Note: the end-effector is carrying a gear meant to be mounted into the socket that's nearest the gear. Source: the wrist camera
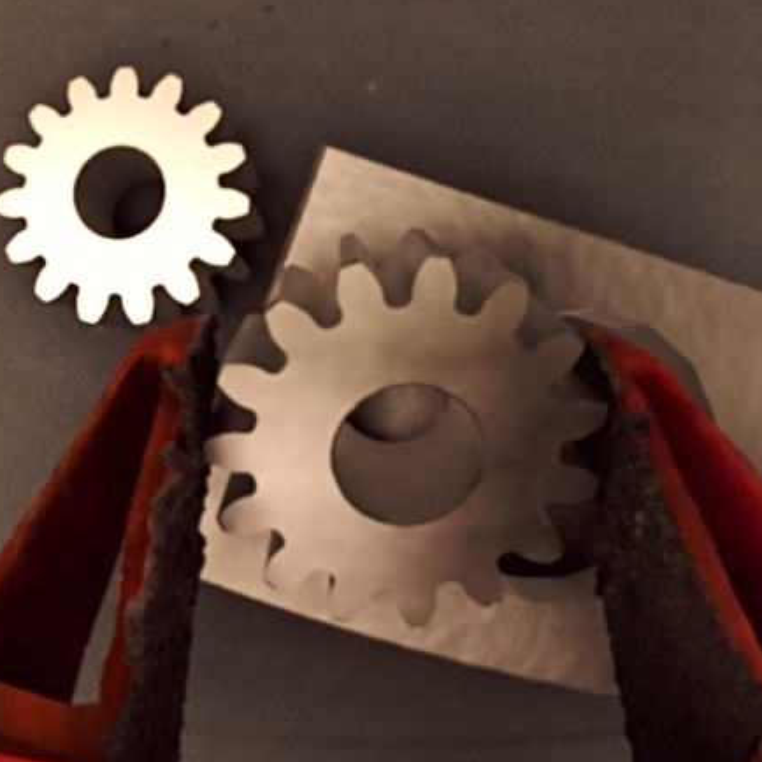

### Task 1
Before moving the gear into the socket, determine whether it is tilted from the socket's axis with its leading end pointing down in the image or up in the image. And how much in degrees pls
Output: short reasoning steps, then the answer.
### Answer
Leading end at (393, 387)
20 mm back along its center line: (404, 439)
If it were straight, that would be at (406, 393)
The difference has a component of 45.8 px down in the image
At about 9.17 px/mm, that's 45.8 / 9.17 = 5.0 mm
Its back end leans asin(5.0 / 20) = 14° that way, so its leading end points up in the image
=> 14° up

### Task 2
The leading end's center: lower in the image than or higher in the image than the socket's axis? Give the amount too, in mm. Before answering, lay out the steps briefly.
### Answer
Leading end at (393, 387), socket at (579, 459)
Gap along the axis ≈ 6.9 mm
Pushed straight in, it lands at (389, 385)
Its miss has a component of 82.6 px up in the image
Scale that way ≈ 7.04 px/mm
Offset = 82.6 / 7.04 = 11.7 mm
=> 11.7 mm higher
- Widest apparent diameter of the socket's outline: 301 px
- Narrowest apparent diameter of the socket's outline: 277 px
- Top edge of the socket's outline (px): (576, 308)
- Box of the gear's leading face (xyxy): [230, 227, 550, 530]
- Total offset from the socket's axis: 29.5 mm
